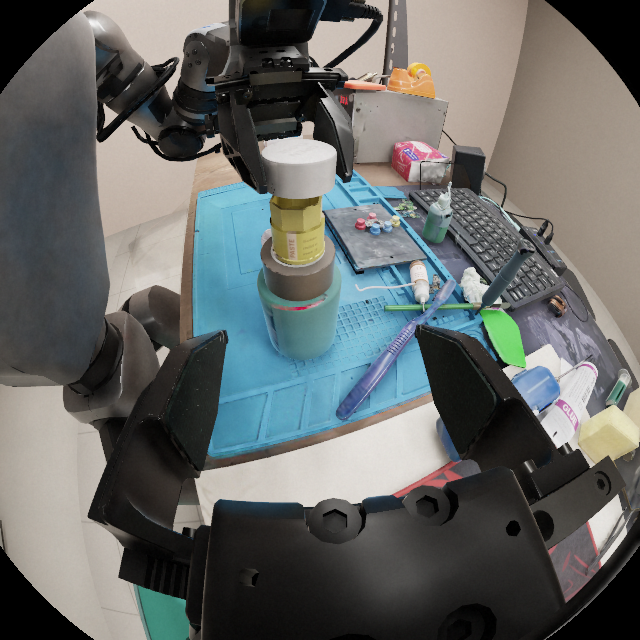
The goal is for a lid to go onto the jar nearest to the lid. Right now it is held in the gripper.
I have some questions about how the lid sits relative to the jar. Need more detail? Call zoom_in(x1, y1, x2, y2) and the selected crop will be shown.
zoom_in(210, 140, 350, 280)
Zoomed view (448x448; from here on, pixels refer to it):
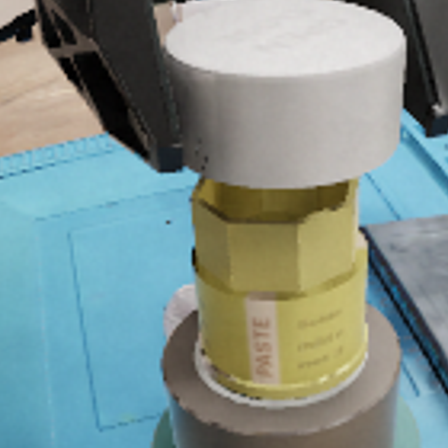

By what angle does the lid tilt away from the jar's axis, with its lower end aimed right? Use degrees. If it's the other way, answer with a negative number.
-1

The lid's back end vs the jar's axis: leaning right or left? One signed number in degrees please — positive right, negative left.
1

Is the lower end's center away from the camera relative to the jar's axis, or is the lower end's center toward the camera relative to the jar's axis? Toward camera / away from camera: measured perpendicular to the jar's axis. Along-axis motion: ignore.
Toward

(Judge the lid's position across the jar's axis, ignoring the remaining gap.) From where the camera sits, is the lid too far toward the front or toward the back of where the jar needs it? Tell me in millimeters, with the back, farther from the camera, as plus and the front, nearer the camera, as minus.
-13.7 mm

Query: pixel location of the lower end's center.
[285, 133]

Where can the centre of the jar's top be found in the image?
[276, 183]

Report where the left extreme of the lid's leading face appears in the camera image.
[172, 139]

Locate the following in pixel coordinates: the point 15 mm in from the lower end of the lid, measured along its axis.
[284, 44]

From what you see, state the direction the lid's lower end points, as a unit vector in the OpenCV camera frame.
[-0.03, 0.56, 0.83]

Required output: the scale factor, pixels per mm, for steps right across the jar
5.7

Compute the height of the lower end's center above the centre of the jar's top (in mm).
16.2 mm

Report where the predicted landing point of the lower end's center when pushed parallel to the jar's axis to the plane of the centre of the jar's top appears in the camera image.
[288, 221]

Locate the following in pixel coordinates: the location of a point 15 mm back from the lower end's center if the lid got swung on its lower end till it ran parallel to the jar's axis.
[282, 43]
